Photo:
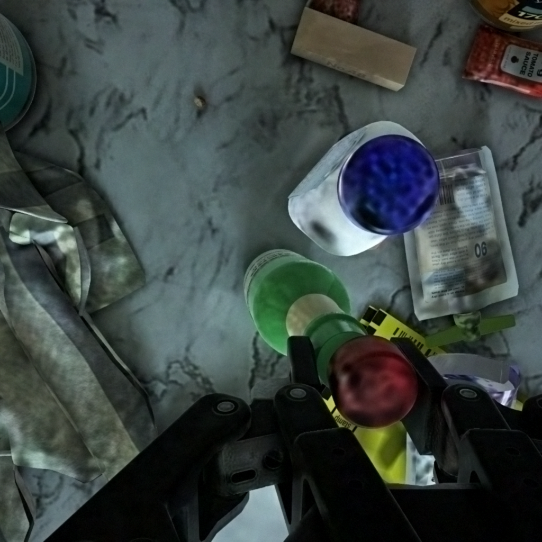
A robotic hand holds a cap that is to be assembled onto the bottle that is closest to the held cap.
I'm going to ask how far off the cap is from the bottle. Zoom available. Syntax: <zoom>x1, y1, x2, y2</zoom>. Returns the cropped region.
<zoom>280, 300, 420, 440</zoom>
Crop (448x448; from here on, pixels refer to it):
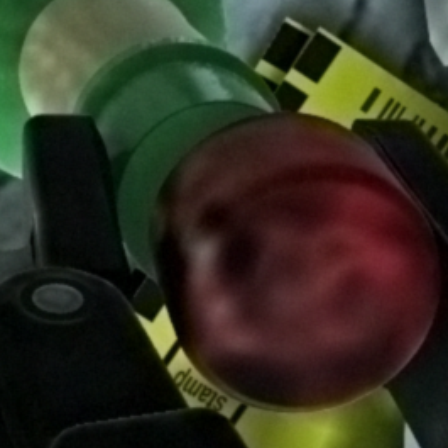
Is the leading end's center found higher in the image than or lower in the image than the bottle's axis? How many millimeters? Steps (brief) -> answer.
Leading end at (273,230), bottle at (219,202)
Gap along the axis ≈ 11.4 mm
Pushed straight on, it lands at (244,192)
Its miss has a component of 9.4 px up in the image
Scale that way ≈ 9.44 px/mm
Offset = 9.4 / 9.44 = 1.0 mm
Final answer: 1.0 mm higher
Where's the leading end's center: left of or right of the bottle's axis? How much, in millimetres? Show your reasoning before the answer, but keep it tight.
Leading end at (273,230), bottle at (219,202)
Gap along the axis ≈ 11.4 mm
Pushed straight on, it lands at (244,192)
Its miss has a component of 25.3 px right
Scale that way ≈ 9.59 px/mm
Offset = 25.3 / 9.59 = 2.6 mm
Final answer: 2.6 mm right
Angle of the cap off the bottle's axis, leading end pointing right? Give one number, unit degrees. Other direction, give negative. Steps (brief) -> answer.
Leading end at (273,230)
10 mm back along its center line: (303,282)
If it were straight, that would be at (302,267)
The difference has a component of 1.3 px right
At about 11.03 px/mm, that's 1.3 / 11.03 = 0.1 mm
Its rear end leans asin(0.1 / 10) = 1° that way, so its leading end points left
Final answer: -1
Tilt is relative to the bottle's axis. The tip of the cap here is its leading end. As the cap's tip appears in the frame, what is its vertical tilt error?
Tip tilted up
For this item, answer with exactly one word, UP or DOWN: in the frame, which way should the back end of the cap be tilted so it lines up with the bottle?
UP
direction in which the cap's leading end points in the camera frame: [-0.08, -0.26, 0.96]
